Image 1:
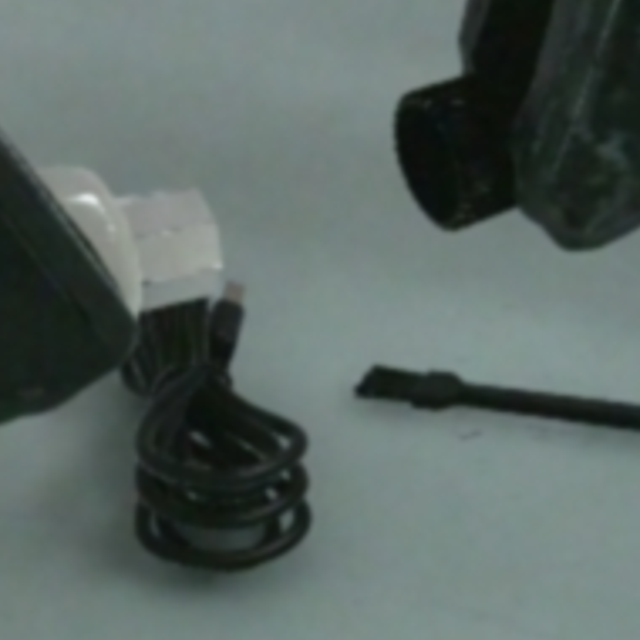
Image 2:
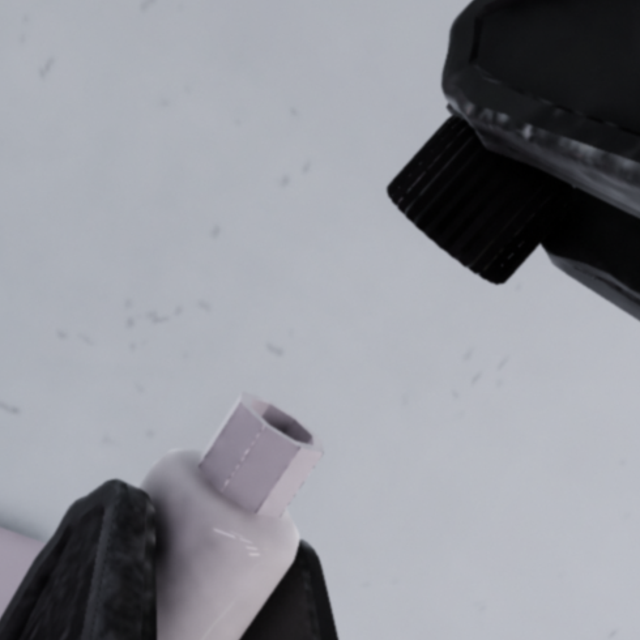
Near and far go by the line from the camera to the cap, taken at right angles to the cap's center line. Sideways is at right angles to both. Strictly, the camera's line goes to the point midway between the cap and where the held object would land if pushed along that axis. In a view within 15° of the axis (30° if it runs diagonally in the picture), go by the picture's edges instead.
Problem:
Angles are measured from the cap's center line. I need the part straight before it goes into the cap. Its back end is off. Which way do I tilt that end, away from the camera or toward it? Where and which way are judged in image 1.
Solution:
Away from the camera.
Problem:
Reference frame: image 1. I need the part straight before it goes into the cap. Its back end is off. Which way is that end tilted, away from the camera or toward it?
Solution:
Toward the camera.
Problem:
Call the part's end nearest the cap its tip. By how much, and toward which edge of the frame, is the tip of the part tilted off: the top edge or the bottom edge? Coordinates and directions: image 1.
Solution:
6° toward the bottom edge
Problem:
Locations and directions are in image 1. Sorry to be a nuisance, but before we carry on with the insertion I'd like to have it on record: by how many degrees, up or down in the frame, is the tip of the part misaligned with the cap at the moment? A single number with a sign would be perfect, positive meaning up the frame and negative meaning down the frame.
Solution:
-6°
